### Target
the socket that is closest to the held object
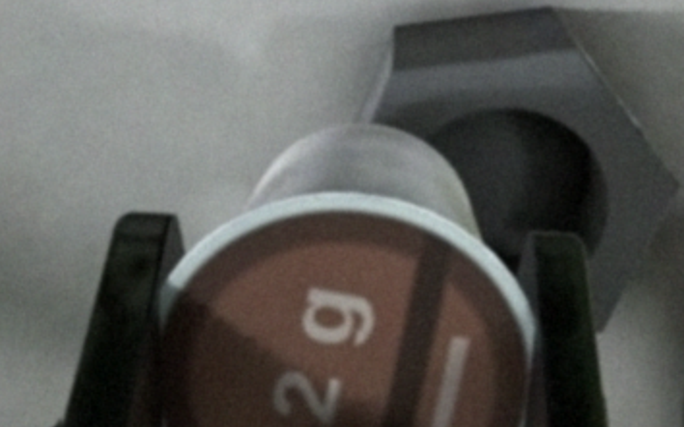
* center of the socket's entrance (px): (501, 208)
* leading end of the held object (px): (362, 225)
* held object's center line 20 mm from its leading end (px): (355, 282)
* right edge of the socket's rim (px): (608, 202)
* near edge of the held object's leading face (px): (353, 120)
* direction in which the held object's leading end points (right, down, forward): [-0.01, -0.25, 0.97]
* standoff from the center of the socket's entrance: 18.4 mm
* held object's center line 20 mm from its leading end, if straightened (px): (355, 285)
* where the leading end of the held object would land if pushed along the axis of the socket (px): (367, 181)
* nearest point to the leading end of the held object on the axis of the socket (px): (512, 255)
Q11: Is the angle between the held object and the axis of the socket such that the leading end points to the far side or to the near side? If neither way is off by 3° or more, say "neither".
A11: neither
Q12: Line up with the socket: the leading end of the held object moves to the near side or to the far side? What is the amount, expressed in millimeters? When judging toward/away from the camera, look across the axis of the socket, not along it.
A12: 7.1 mm to the far side
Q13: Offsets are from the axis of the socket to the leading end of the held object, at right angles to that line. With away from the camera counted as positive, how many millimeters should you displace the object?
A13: 7.1 mm
